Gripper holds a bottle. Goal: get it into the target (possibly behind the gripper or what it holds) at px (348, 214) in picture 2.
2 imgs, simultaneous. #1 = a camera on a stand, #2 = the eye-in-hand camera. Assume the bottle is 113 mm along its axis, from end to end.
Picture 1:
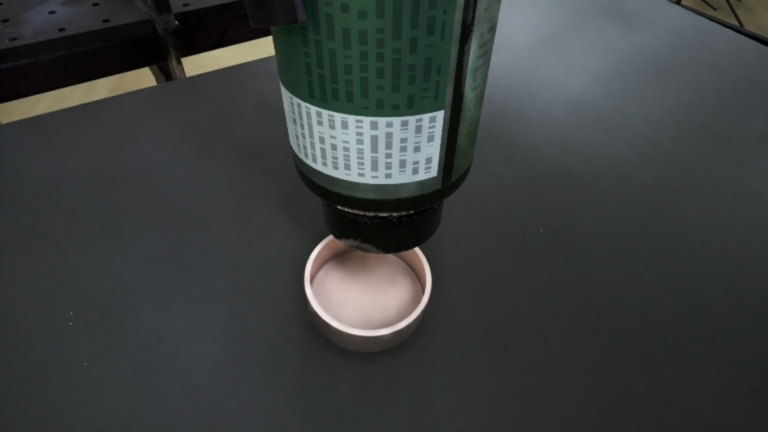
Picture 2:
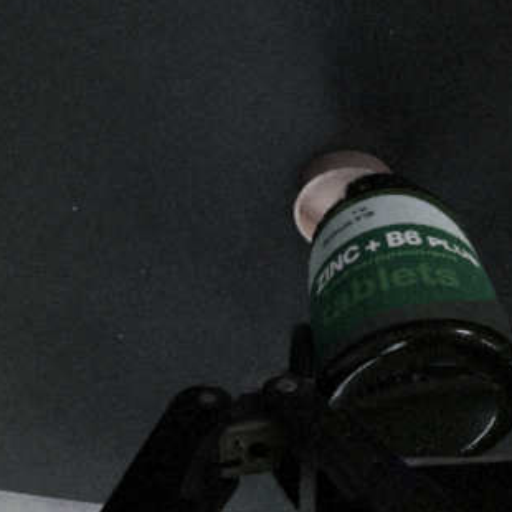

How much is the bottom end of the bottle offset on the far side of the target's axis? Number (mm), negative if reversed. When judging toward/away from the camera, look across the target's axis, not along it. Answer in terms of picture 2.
-10.2
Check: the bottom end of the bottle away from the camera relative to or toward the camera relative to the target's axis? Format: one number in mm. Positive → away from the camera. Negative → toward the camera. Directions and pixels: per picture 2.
-10.2
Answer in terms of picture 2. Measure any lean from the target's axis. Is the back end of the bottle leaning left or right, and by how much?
Right, 2°
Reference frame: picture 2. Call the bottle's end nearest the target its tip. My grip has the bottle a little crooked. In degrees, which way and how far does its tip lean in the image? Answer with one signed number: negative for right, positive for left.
2°
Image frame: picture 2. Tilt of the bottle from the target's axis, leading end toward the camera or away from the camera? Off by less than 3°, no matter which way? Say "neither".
away
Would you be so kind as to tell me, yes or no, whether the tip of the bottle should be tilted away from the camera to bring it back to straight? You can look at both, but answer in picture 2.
No
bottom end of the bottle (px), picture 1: [382, 211]
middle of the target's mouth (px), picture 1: [368, 275]
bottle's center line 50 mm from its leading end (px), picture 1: [383, 96]
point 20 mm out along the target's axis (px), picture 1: [371, 247]
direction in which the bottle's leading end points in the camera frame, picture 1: [-0.01, 0.74, 0.67]
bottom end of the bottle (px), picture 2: [380, 221]
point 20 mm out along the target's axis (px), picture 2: [350, 239]
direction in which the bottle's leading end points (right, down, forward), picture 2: [0.02, -0.65, 0.76]
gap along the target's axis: 21.4 mm
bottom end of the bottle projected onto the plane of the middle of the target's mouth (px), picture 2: [376, 194]
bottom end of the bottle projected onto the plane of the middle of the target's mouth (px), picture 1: [379, 242]
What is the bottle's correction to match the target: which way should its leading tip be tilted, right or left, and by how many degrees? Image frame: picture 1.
Left, 5 degrees
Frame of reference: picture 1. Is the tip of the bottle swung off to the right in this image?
Yes.
